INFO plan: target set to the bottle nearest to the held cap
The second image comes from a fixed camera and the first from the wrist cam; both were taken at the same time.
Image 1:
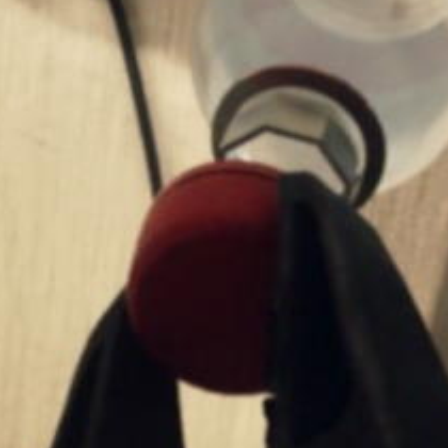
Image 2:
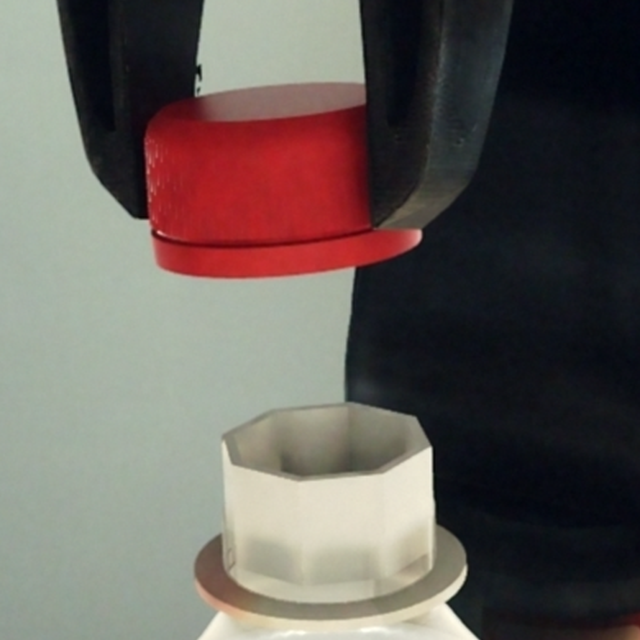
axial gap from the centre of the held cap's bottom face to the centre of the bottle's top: 25.1 mm
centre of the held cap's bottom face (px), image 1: (240, 249)
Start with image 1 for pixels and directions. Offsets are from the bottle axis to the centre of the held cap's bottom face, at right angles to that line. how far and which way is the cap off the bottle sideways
2.4 mm left
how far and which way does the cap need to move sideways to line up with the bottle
2.4 mm right
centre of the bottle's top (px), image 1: (279, 190)
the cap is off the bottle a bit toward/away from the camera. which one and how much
toward, 3.4 mm
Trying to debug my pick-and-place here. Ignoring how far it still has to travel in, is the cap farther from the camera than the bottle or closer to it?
Closer
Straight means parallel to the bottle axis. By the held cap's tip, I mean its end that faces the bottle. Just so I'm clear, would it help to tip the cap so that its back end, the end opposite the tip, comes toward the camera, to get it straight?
No
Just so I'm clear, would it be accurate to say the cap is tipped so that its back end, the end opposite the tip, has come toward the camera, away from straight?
Yes
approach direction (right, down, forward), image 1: [0.29, -0.31, 0.90]
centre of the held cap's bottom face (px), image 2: (288, 247)
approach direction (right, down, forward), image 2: [0.03, 0.93, 0.36]
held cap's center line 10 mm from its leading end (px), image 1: (233, 287)
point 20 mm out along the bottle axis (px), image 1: (255, 254)
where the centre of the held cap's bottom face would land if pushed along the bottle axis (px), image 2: (297, 448)
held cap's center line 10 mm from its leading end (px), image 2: (280, 161)
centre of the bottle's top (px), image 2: (325, 440)
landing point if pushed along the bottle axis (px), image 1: (273, 169)
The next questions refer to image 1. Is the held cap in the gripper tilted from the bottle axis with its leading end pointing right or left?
left
